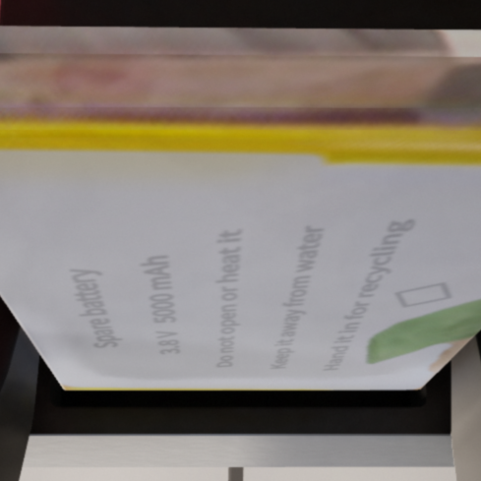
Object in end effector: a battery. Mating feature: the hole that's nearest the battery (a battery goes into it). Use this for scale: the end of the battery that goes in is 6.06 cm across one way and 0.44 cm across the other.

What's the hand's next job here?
It's lined up and straight, so slide it straight in.
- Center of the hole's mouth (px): (238, 382)
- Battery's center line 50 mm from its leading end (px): (256, 266)
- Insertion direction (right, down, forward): [-0.01, 0.28, 0.96]
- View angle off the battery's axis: 14.9 deg
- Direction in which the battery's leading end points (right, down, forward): [0.00, 0.27, 0.96]
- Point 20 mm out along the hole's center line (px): (244, 348)
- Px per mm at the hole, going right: 5.8
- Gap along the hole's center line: 3.0 mm
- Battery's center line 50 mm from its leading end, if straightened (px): (261, 265)
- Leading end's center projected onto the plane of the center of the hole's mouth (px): (240, 384)
